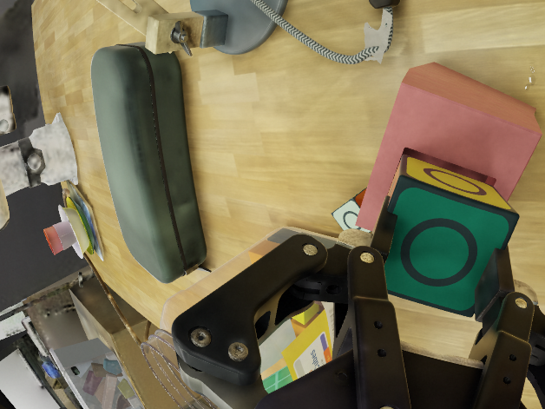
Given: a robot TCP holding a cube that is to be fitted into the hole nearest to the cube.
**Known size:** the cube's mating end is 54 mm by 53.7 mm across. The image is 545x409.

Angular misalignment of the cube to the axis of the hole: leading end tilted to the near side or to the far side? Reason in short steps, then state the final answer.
Leading end at (432, 214)
50 mm back along its center line: (438, 248)
If it were straight, that would be at (422, 278)
The difference has a component of 26.6 px to the near side
At about 1.62 px/mm, that's 26.6 / 1.62 = 16.4 mm
Its back end leans asin(16.4 / 50) = 19° that way, so its leading end points to the far side
=> far side
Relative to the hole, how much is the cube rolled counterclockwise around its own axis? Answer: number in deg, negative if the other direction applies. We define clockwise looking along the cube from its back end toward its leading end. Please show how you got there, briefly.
Across its leading end, its midline runs from (386, 198) to (476, 228)
Matched to the hole, that would run from (385, 198) to (476, 228)
So it's rolled about 1° clockwise
=> -1
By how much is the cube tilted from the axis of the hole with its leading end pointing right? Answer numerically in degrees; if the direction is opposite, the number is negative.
-6
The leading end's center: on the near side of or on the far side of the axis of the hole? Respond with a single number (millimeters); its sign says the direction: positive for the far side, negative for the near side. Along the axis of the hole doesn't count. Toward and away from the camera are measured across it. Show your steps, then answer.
Leading end at (432, 214), hole at (435, 201)
Gap along the axis ≈ 12.9 mm
Pushed straight in, it lands at (434, 201)
Its miss has a component of 0.1 px to the near side
Scale that way ≈ 1.41 px/mm
Offset = 0.1 / 1.41 = 0.1 mm
=> -0.1
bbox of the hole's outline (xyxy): [378, 146, 497, 248]
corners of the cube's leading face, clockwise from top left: (402, 153), (494, 185), (459, 268), (370, 239)
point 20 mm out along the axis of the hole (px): (432, 222)
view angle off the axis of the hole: 34°
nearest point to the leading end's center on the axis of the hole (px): (433, 214)
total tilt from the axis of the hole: 20°
